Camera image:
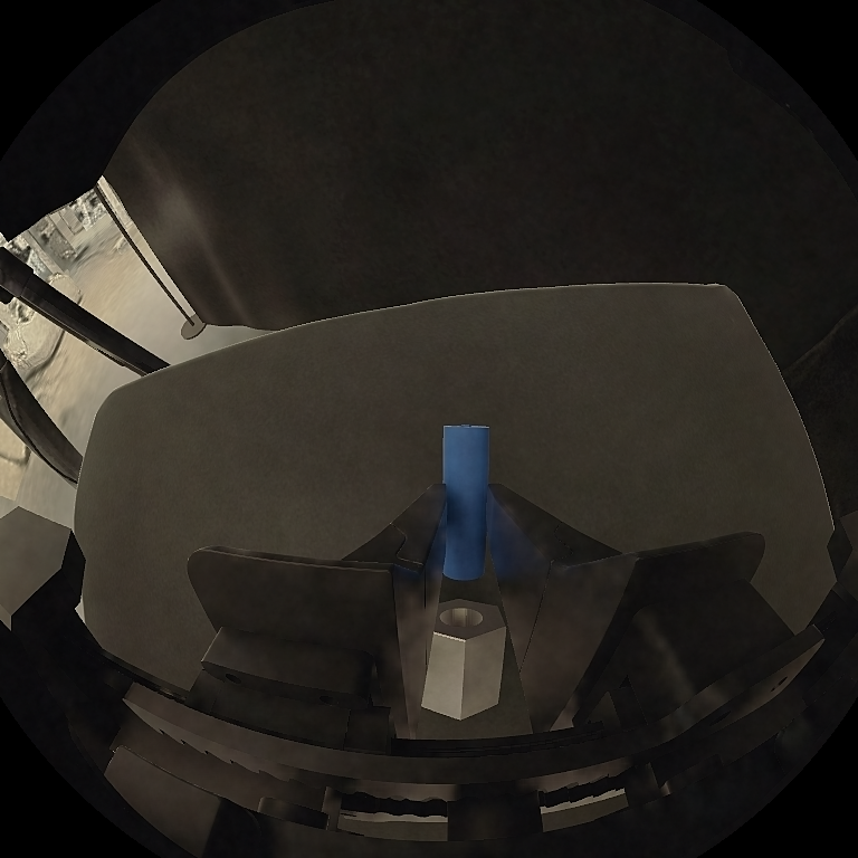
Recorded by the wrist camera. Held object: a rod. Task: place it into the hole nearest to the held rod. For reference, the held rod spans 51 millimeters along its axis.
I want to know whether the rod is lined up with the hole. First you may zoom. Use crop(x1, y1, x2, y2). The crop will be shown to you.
crop(270, 340, 580, 650)
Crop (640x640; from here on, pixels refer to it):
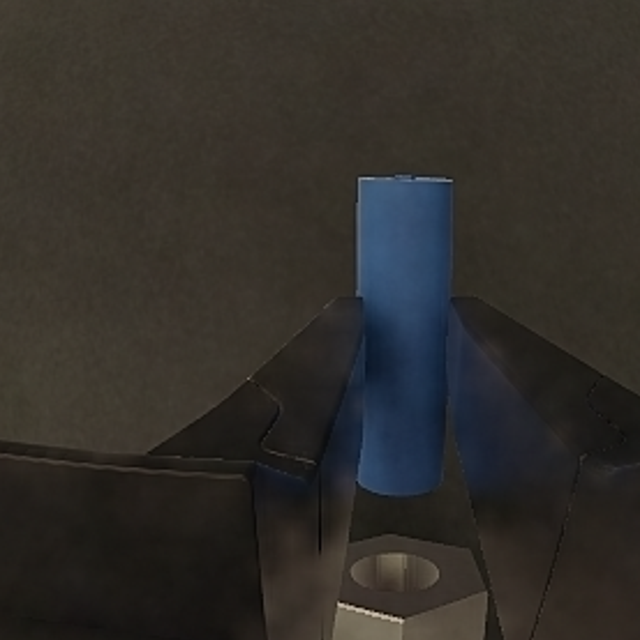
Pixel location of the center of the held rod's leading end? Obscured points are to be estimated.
x=399, y=482
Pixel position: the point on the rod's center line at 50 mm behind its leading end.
x=405, y=181
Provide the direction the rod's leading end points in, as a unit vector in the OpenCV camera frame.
[0.00, 1.00, 0.05]
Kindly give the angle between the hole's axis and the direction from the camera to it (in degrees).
62 degrees
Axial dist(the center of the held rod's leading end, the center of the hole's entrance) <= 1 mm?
No
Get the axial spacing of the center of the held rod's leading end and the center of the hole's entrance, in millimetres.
22.0 mm
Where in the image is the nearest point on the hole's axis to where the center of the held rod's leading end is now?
x=399, y=464
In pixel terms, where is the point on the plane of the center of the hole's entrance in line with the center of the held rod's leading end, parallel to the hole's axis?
x=395, y=595
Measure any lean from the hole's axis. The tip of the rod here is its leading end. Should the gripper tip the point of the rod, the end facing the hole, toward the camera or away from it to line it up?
Toward the camera
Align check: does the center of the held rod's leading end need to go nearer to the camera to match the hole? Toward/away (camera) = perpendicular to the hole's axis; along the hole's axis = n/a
No
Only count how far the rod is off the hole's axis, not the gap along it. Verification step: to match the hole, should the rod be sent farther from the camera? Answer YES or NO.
YES
